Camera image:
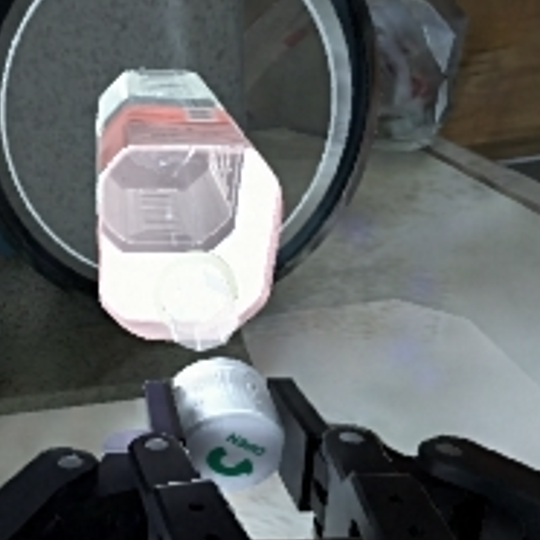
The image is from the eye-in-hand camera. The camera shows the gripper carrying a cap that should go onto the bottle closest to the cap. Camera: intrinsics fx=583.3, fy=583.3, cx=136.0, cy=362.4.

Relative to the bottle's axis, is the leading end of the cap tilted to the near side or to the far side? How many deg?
near side, 1°
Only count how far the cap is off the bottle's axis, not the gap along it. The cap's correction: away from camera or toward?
Toward the camera.
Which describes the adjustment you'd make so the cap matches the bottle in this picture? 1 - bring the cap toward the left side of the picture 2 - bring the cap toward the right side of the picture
2
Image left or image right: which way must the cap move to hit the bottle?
Image right
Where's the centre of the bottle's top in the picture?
[203, 320]
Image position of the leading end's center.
[214, 401]
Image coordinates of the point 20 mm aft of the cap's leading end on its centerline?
[226, 447]
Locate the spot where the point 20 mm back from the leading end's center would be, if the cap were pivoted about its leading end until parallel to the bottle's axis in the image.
[224, 446]
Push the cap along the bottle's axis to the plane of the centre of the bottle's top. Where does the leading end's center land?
[199, 335]
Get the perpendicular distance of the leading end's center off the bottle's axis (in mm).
6 mm
